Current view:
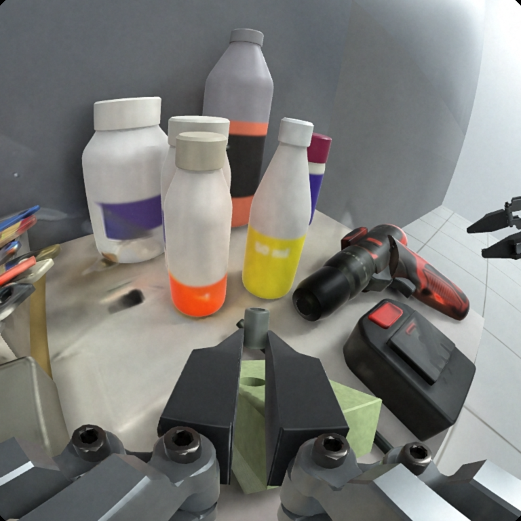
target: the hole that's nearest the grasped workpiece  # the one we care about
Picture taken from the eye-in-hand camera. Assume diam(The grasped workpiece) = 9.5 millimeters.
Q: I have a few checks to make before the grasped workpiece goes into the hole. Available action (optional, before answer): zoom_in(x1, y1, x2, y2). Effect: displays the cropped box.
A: zoom_in(170, 280, 330, 440)
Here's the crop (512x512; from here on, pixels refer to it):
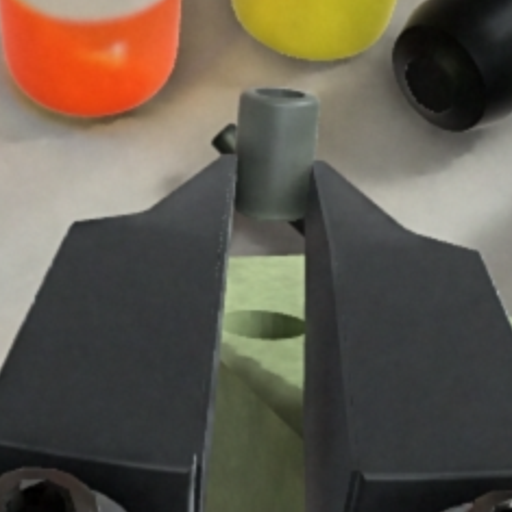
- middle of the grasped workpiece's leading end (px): [269, 210]
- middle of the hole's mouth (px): [262, 324]
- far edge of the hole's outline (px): [263, 310]
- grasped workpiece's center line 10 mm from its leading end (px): [276, 131]
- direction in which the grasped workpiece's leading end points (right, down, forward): [-0.09, 1.00, -0.01]

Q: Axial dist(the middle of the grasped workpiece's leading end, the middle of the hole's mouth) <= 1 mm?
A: no
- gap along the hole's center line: 16.5 mm
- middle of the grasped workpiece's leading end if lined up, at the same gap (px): [271, 203]
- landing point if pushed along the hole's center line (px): [260, 336]

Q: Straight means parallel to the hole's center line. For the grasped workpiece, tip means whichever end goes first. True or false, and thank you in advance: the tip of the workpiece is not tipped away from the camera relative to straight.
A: False

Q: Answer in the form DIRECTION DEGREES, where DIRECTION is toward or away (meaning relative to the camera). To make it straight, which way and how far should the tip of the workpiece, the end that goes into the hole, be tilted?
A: toward 9

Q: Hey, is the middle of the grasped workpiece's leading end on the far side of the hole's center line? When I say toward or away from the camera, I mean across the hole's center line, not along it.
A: no
